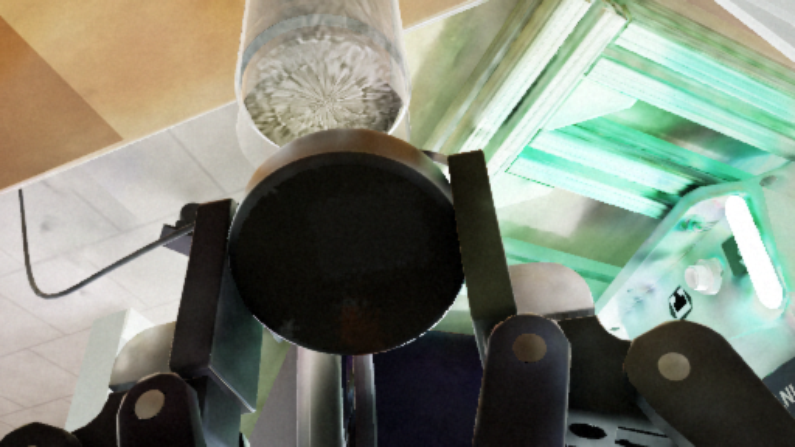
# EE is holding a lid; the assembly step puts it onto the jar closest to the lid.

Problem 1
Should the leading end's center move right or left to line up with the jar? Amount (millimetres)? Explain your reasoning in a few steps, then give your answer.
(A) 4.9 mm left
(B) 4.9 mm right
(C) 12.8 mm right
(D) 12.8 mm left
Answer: Leading end at x=350, y=232, jar at x=324, y=102
Gap along the axis ≈ 41.7 mm
Pushed straight on, it lands at x=344, y=103
Its miss has a component of 20.1 px right
Scale that way ≈ 4.1 px/mm
Offset = 20.1 / 4.1 = 4.9 mm
Answer: A

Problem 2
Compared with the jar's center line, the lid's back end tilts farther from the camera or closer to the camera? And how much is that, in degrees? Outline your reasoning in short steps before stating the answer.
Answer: Leading end at x=350, y=232
10 mm back along its center line: x=348, y=258
If it were straight, that would be at x=352, y=271
The difference has a component of 10.6 px closer to the camera
At about 3.19 px/mm, that's 10.6 / 3.19 = 3.3 mm
Its back end leans asin(3.3 / 10) = 19° that way, so its leading end points farther from the camera
Answer: Closer, 19°

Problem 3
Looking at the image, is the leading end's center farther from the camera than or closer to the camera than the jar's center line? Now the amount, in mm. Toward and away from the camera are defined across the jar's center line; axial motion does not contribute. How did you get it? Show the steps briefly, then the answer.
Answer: Leading end at x=350, y=232, jar at x=324, y=102
Gap along the axis ≈ 41.7 mm
Pushed straight on, it lands at x=344, y=103
Its miss has a component of 0.5 px farther from the camera
Scale that way ≈ 3.27 px/mm
Offset = 0.5 / 3.27 = 0.2 mm
Answer: Farther, 0.2 mm
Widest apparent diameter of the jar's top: 155 px
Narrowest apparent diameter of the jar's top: 123 px
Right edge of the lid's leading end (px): x=461, y=232
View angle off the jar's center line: 38°
